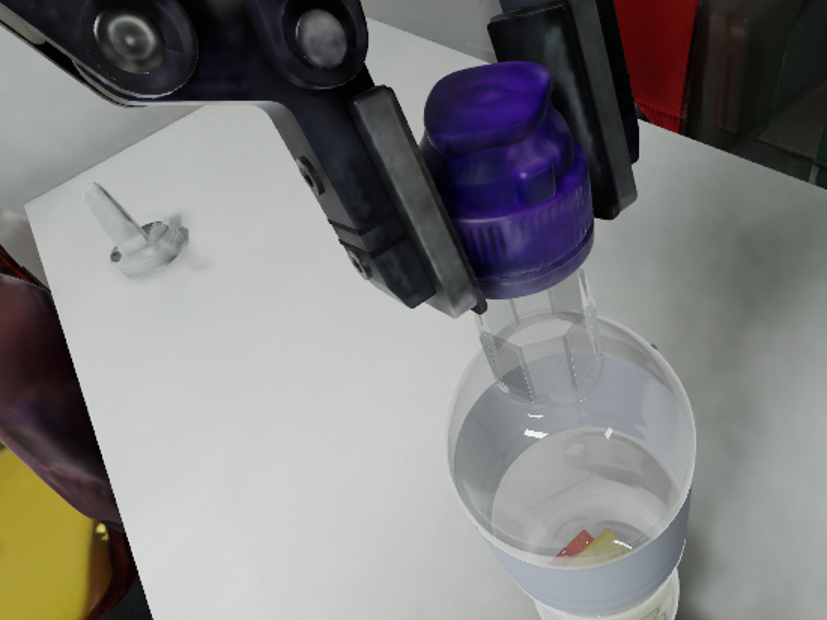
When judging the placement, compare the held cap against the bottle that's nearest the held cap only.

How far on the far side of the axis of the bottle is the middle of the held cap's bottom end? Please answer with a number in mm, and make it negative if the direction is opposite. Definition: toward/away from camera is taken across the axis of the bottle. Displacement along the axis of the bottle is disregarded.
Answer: 2.3
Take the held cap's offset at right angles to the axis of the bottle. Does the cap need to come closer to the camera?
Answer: Yes.
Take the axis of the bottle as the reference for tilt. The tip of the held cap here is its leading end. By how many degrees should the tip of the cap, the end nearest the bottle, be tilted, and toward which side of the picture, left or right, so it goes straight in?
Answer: 3° to the right
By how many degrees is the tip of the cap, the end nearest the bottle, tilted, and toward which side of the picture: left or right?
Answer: 3° to the left
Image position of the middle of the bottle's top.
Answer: [532, 301]
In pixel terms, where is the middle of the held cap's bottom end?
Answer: [510, 242]
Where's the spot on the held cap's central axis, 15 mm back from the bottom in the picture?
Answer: [496, 173]
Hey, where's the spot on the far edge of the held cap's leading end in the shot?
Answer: [498, 196]
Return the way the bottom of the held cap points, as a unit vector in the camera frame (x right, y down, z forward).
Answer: [0.17, 0.64, 0.75]
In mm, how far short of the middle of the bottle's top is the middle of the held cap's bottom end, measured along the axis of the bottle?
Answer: 14.9 mm
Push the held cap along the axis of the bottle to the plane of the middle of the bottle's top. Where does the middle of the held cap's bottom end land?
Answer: [524, 294]
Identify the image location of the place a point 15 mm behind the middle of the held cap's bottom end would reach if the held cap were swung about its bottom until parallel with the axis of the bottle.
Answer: [492, 176]
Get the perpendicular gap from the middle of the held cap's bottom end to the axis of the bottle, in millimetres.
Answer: 2.6
